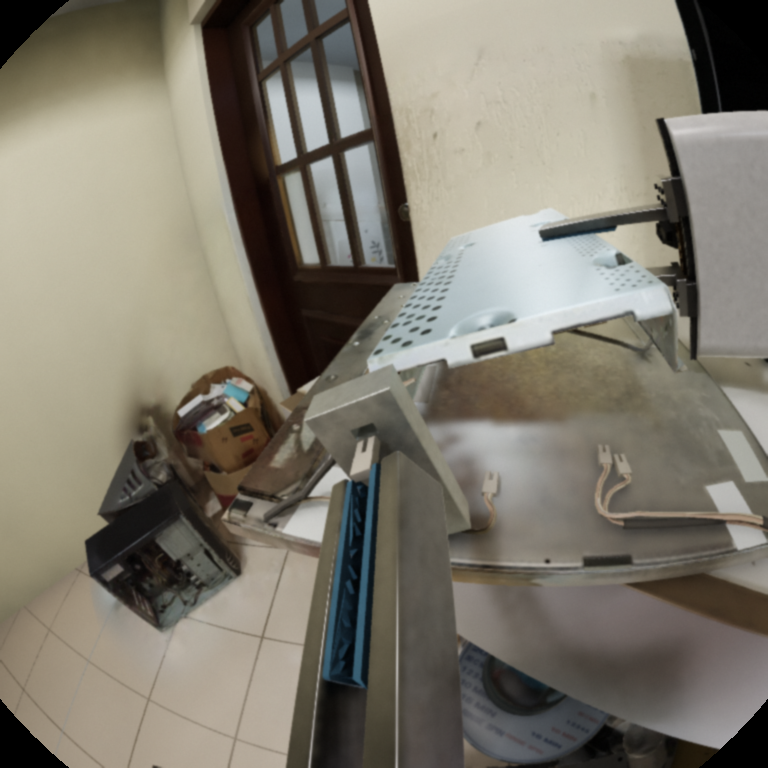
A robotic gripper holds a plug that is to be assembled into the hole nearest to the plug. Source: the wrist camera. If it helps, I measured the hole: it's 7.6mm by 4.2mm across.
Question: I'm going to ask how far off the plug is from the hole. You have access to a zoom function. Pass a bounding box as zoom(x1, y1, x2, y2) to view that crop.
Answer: zoom(320, 390, 420, 490)
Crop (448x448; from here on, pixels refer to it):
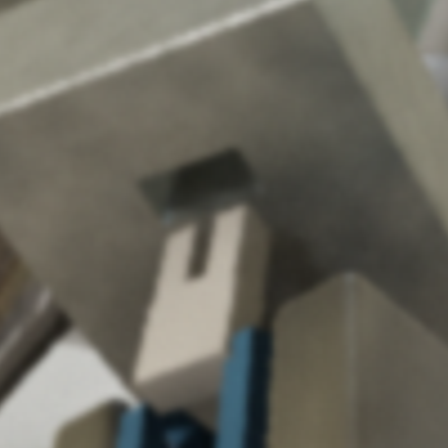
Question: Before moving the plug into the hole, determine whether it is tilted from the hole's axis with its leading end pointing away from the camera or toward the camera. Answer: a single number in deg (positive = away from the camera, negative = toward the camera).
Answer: 0
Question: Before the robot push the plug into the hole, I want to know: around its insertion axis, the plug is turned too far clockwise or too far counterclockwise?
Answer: Too far counterclockwise
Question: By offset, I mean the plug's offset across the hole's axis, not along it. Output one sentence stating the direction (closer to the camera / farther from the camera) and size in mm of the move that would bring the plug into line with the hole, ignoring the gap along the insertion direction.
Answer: Move it 1.9 mm closer to the camera.
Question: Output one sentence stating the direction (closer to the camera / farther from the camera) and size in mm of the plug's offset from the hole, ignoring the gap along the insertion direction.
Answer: The plug is 1.9 mm farther from the camera.
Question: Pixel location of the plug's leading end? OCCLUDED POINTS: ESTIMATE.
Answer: (219, 234)
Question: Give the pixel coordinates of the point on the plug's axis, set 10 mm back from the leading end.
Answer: (198, 346)
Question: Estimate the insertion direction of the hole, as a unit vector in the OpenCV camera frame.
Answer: [0.07, -0.54, 0.84]
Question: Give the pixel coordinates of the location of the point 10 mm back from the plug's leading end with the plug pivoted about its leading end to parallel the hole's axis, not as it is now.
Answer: (201, 347)
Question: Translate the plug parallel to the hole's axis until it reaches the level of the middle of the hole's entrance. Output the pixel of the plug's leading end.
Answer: (223, 213)
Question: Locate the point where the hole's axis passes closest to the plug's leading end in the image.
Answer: (196, 208)
